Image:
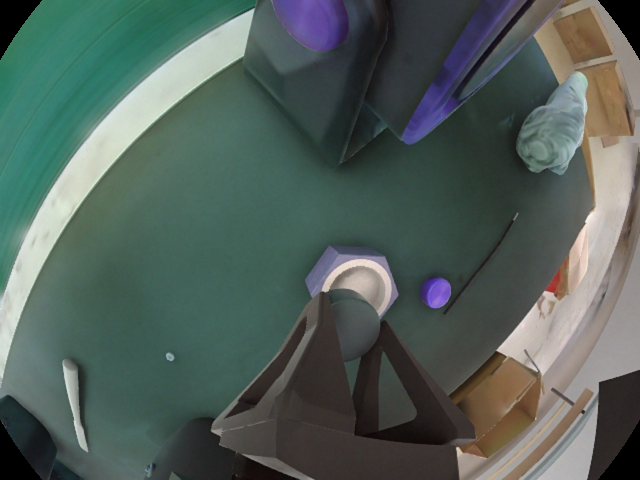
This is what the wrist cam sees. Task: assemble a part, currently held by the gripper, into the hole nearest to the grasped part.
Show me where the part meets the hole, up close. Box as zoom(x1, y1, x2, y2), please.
zoom(190, 170, 410, 390)
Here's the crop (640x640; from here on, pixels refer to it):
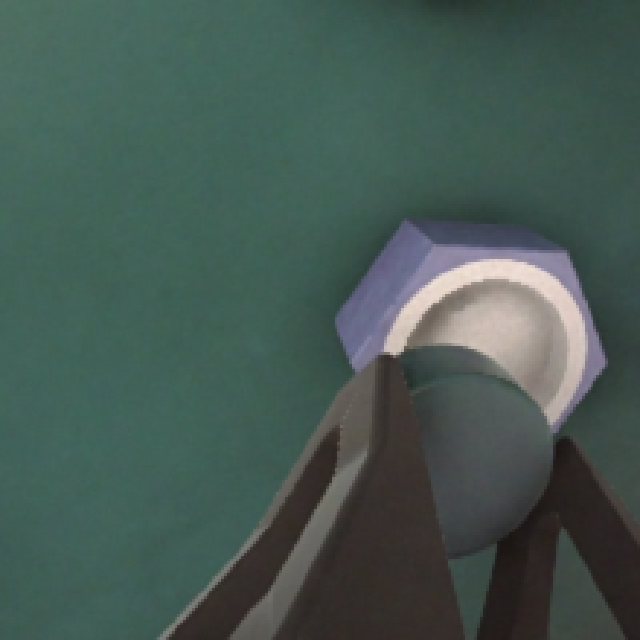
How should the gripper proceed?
Move the part 18.4 mm right and 4.6 mm up in the image. Then push it straight in.
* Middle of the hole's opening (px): (487, 365)
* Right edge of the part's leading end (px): (524, 425)
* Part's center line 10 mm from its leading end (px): (445, 461)
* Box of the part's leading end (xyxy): [331, 343, 524, 519]
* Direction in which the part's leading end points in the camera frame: [-0.20, -0.16, 0.97]
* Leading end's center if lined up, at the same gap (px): (522, 405)
